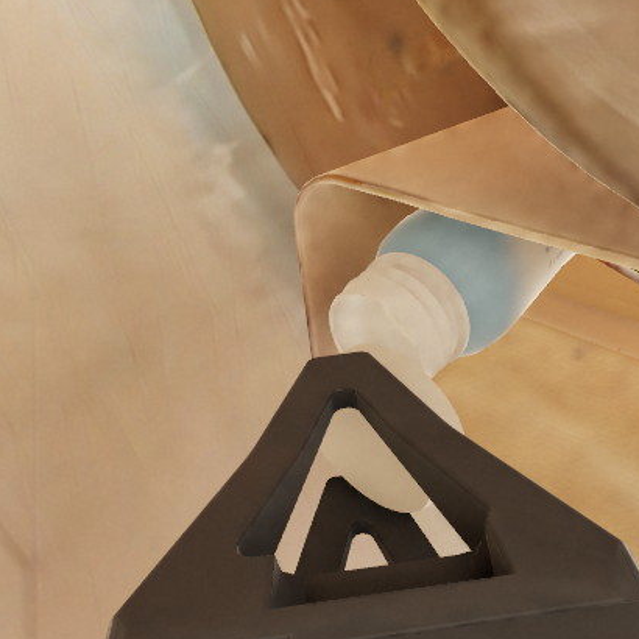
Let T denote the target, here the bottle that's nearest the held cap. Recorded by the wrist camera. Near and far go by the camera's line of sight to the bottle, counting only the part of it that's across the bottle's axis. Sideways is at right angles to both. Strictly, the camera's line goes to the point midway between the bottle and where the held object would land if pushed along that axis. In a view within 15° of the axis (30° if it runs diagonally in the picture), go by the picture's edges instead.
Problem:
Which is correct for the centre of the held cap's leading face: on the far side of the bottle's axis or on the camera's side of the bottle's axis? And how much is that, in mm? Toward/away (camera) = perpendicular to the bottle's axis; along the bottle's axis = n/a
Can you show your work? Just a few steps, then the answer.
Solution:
Leading end at [397, 412], bottle at [373, 344]
Gap along the axis ≈ 16.9 mm
Pushed straight on, it lands at [434, 375]
Its miss has a component of 24.2 px towards the camera
Scale that way ≈ 2.19 px/mm
Offset = 24.2 / 2.19 = 11.1 mm
Answer: camera's side, 11.1 mm
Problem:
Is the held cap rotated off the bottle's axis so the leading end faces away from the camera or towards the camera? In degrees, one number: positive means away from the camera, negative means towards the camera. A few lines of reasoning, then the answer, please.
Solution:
Leading end at [397, 412]
10 mm back along its center line: [371, 436]
If it were straight, that would be at [372, 436]
The difference has a component of 0.6 px away from the camera
At about 2.11 px/mm, that's 0.6 / 2.11 = 0.3 mm
Its tail end leans asin(0.3 / 10) = 2° that way, so its leading end points towards the camera
Answer: -2
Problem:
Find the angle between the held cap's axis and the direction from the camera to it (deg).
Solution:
58°
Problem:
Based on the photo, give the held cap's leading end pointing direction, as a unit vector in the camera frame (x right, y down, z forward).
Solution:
[0.66, -0.49, 0.57]
